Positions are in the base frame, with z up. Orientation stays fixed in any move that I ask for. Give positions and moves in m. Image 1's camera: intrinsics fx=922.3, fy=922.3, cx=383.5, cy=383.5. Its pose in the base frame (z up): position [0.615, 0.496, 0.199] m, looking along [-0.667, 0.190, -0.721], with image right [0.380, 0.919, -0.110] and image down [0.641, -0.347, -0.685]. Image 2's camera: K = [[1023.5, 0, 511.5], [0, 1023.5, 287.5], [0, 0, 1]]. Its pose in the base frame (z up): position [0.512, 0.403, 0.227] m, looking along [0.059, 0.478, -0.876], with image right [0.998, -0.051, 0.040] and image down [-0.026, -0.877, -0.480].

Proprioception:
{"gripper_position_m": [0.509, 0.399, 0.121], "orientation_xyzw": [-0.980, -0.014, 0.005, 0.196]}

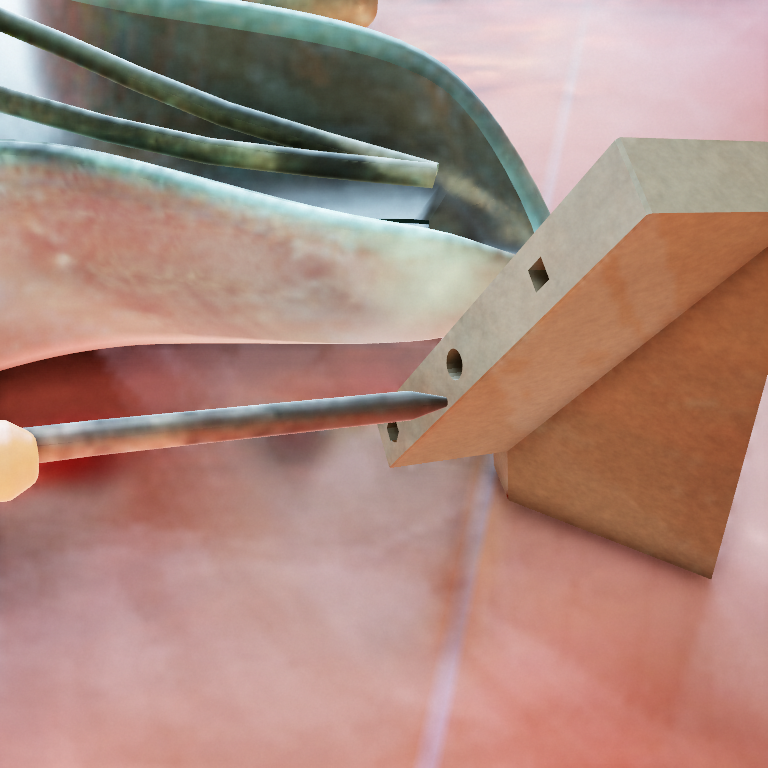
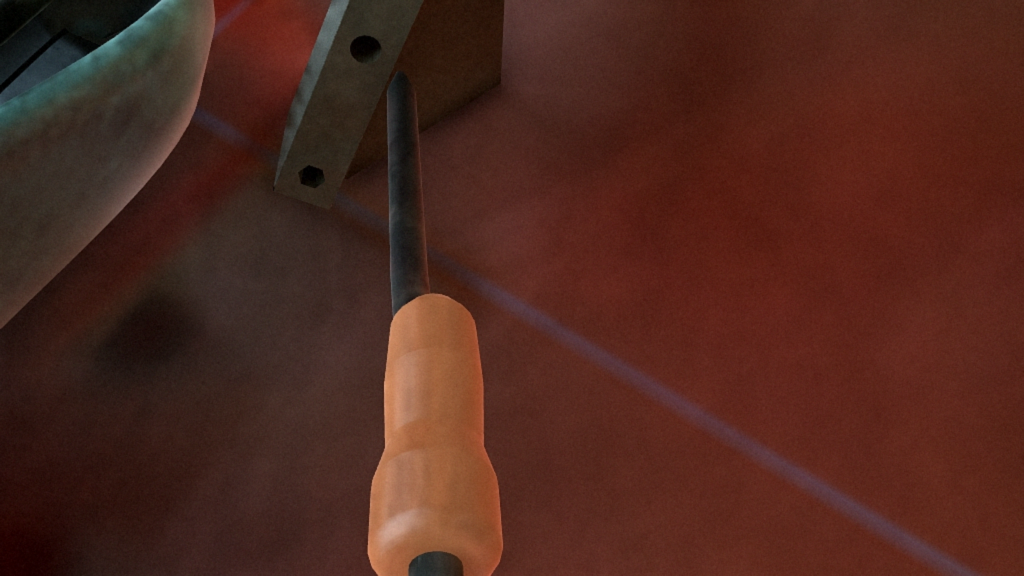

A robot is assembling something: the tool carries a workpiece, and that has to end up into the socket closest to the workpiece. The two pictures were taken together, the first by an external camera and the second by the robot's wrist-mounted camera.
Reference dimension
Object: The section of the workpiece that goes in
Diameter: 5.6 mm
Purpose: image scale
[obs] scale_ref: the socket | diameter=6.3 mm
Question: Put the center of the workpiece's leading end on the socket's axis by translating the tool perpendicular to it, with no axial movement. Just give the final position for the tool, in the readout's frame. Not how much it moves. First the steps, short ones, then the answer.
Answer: Now at [0.509, 0.399, 0.121]
Move by [-0.007, 0.001, 0.003]
x: 0.509 - 0.007 = 0.502
y: 0.399 + 0.001 = 0.400
z: 0.121 + 0.003 = 0.124
=> [0.502, 0.400, 0.124]
